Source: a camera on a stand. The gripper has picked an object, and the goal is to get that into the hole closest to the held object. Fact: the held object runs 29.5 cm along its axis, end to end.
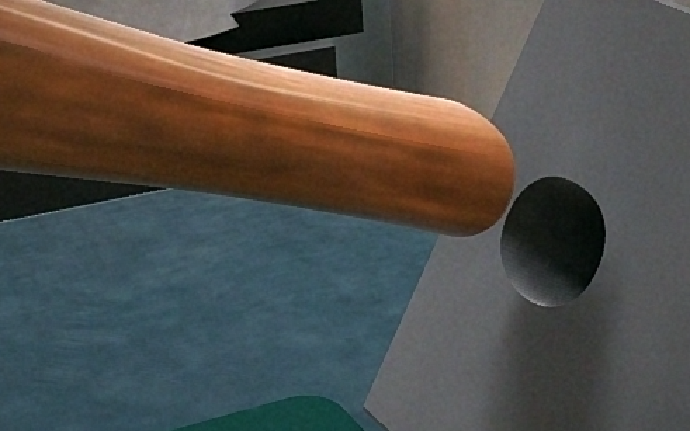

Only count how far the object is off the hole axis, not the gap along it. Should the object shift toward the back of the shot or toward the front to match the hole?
Toward the back
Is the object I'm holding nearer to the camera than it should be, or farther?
It's nearer than it should be.
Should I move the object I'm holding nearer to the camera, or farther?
I should move it farther.
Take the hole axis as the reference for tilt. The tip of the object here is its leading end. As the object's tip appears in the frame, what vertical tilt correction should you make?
Tip tilted down
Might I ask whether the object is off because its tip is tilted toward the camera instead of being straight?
No
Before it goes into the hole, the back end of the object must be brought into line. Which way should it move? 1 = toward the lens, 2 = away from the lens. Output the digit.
2
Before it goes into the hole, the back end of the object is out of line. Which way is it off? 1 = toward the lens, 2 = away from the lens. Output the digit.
1
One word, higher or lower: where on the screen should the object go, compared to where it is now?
lower
